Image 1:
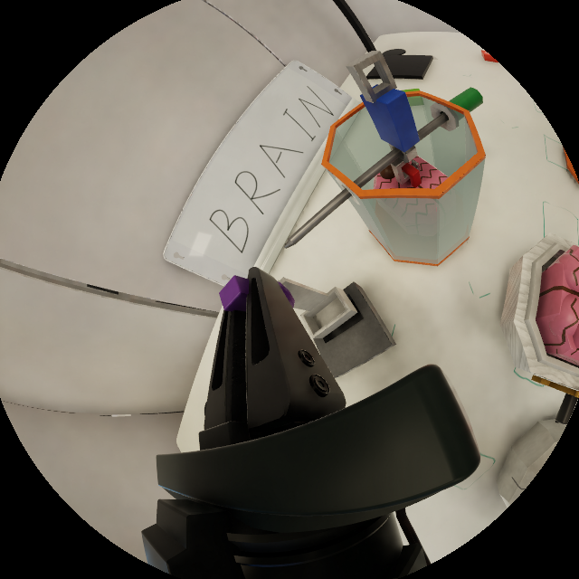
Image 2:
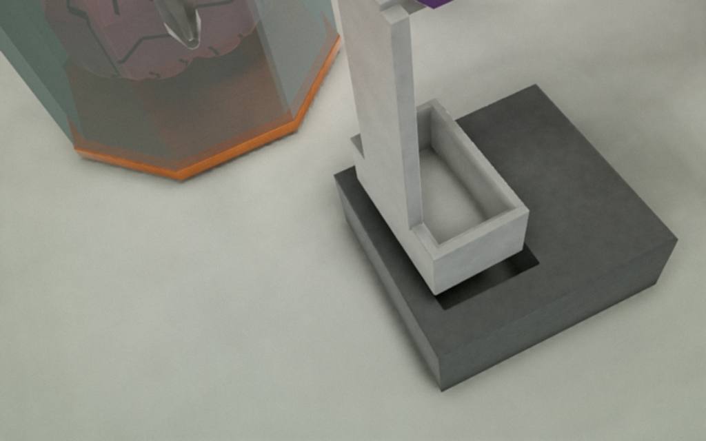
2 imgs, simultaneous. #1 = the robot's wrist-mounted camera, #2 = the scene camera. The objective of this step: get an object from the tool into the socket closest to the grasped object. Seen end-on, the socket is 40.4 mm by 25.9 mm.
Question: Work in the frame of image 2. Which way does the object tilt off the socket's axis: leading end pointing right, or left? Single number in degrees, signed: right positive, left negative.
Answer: -1
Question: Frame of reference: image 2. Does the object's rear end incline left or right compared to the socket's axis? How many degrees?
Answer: 1° right
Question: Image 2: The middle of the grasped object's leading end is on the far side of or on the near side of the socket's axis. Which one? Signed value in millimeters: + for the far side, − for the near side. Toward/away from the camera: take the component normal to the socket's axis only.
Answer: -0.9
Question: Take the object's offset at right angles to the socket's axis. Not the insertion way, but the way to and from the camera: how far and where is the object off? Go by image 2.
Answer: 0.9 mm too close to the camera
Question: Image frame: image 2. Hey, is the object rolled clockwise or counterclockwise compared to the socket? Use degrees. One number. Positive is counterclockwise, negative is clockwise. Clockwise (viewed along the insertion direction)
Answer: 2
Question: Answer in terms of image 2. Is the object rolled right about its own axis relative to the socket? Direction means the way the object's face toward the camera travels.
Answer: yes
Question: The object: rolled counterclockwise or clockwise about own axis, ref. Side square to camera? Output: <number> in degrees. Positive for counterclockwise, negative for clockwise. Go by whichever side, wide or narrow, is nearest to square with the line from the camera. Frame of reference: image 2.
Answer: 29
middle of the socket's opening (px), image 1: (337, 318)
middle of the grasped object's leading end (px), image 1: (332, 314)
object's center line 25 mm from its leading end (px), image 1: (318, 311)
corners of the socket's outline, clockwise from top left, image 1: (313, 318), (348, 293), (363, 318), (325, 343)
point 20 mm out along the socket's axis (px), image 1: (326, 316)
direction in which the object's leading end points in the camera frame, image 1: [0.60, 0.18, 0.78]
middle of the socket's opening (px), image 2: (448, 223)
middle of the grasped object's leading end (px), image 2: (435, 212)
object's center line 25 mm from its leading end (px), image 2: (433, 145)
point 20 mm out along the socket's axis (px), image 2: (446, 174)
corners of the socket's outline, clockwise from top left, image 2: (367, 187), (454, 147), (540, 263), (441, 311)
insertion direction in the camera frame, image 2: [0.14, 0.54, 0.83]
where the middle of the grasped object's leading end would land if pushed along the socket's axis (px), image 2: (436, 227)
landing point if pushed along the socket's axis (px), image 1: (336, 315)
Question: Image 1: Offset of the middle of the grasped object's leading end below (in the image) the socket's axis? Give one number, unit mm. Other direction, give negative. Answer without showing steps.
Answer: -2.5
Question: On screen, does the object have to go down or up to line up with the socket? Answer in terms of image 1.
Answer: Down
